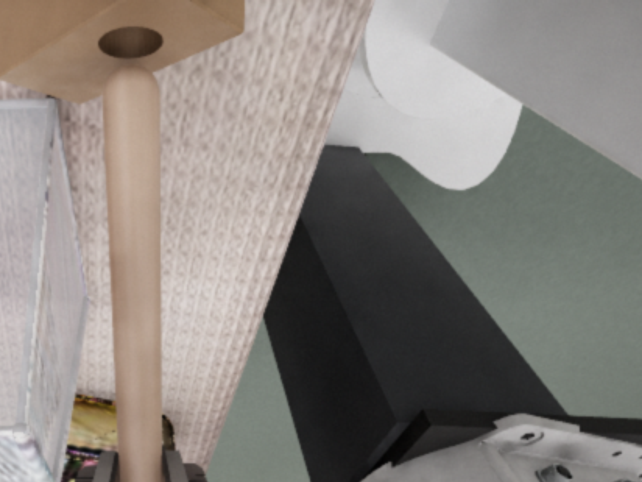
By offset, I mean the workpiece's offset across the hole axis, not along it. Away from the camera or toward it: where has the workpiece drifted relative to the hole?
Away from it
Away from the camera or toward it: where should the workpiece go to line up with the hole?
Toward it
